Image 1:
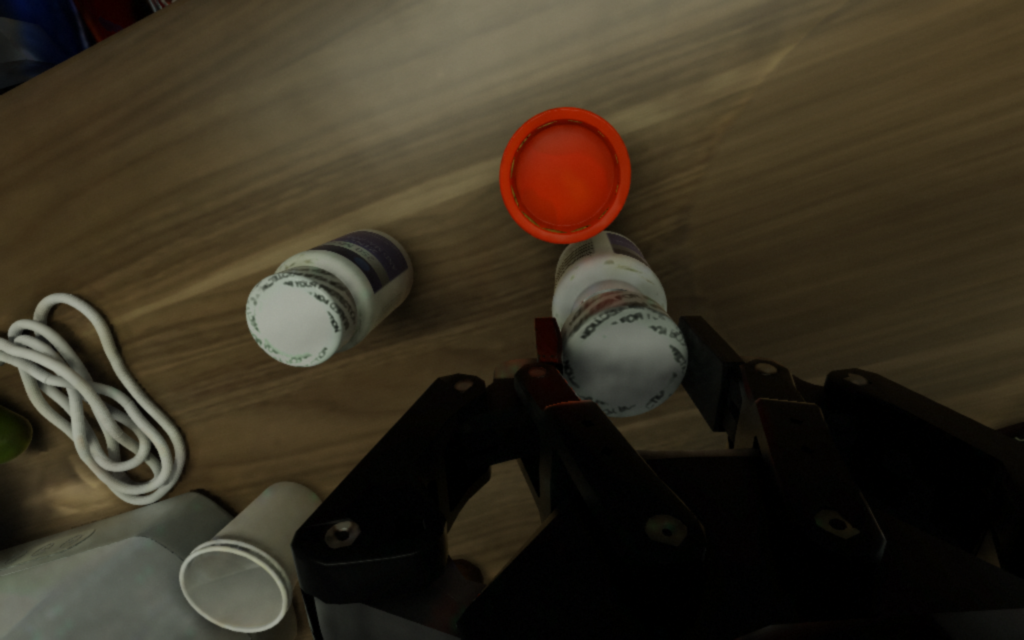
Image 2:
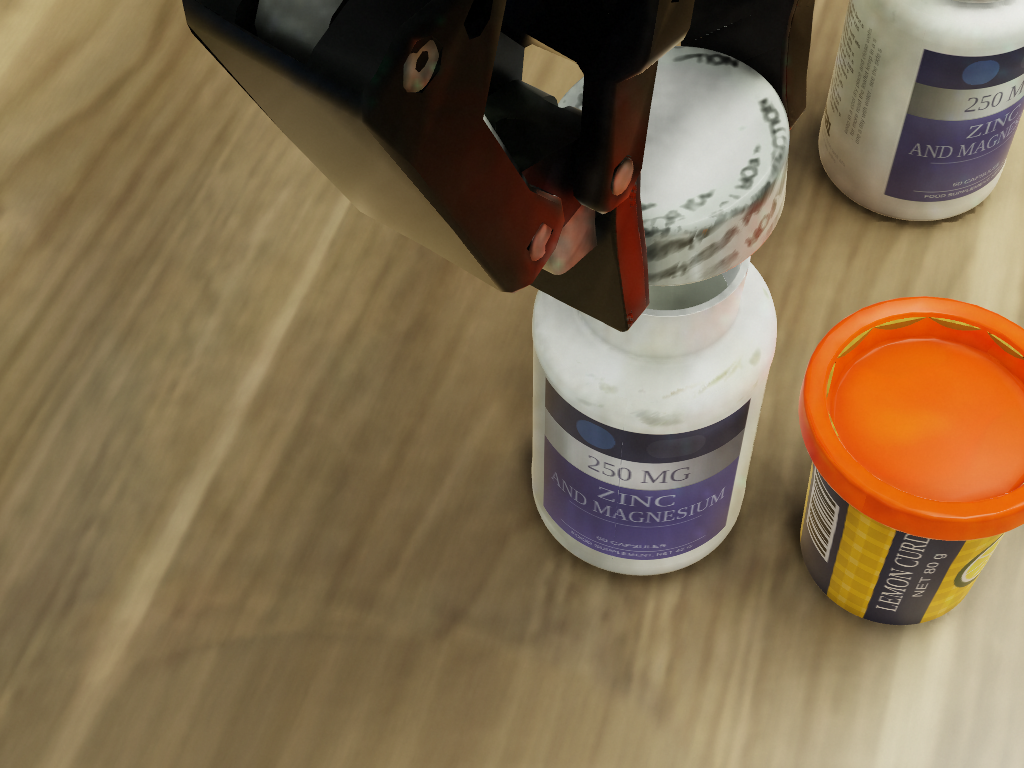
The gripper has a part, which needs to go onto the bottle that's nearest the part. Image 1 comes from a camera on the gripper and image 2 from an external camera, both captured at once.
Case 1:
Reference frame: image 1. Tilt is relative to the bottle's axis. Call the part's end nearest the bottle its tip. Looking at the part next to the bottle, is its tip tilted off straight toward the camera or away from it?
Its tip is tilted off toward the camera.
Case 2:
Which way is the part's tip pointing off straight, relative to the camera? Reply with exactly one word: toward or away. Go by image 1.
toward
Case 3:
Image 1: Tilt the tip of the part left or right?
Right
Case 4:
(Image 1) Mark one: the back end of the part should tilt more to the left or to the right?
left
